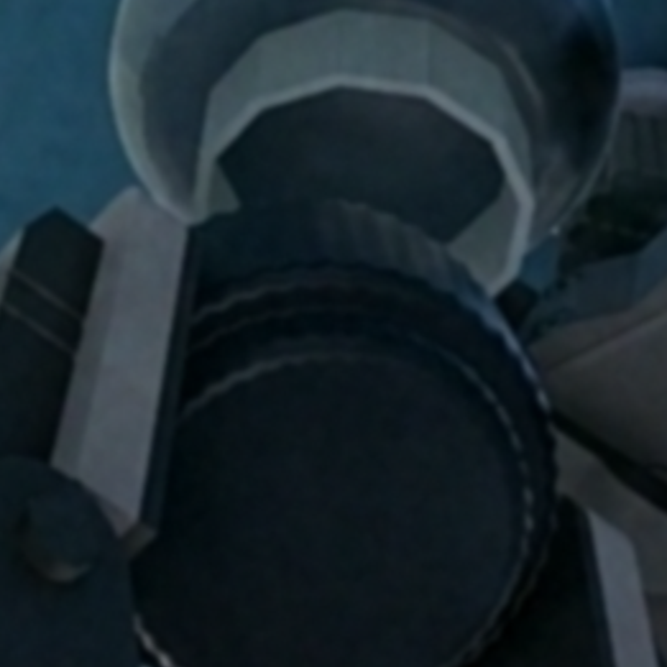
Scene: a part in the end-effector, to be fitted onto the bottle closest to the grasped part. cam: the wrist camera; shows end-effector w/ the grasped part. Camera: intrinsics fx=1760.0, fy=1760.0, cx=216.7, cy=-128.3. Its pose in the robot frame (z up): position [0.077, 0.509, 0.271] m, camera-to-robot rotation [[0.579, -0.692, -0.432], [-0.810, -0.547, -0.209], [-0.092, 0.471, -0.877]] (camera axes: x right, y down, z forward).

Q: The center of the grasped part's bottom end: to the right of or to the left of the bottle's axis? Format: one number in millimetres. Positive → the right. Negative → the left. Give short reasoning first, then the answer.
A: Leading end at (291, 412), bottle at (358, 215)
Gap along the axis ≈ 28.6 mm
Pushed straight on, it lands at (306, 210)
Its miss has a component of 52.5 px to the left
Scale that way ≈ 9.61 px/mm
Offset = 52.5 / 9.61 = 5.5 mm
Answer: -5.5
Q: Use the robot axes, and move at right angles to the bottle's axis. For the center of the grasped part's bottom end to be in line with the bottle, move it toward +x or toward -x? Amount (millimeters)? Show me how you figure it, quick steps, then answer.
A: Move to the right ≈ 5.5 mm, along [0.57, -0.82, 0.00]
Move further from the camera ≈ 0.3 mm, along [-0.82, -0.57, 0.00]
x: 5.5 × 0.57 + 0.3 × -0.82 = 2.9 mm
Answer: 2.9 mm +x
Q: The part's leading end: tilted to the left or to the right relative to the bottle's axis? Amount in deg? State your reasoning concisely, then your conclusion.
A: Leading end at (291, 412)
20 mm back along its center line: (321, 535)
If it were straight, that would be at (277, 597)
The difference has a component of 40.6 px to the right
At about 12.59 px/mm, that's 40.6 / 12.59 = 3.2 mm
Its tail end leans asin(3.2 / 20) = 9° that way, so its leading end points to the left
Answer: 9 degrees left
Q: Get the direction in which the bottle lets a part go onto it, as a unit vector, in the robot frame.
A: [0.00, 0.00, -1.00]
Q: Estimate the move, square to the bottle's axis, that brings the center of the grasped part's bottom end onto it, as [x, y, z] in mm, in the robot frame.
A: [2.9, -4.6, 0.0]
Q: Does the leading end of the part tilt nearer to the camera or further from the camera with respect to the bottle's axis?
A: Further
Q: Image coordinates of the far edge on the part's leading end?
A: (292, 621)
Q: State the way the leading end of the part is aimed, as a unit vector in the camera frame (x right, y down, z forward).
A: [-0.08, -0.18, 0.98]
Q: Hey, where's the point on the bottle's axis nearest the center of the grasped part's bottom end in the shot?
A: (351, 419)
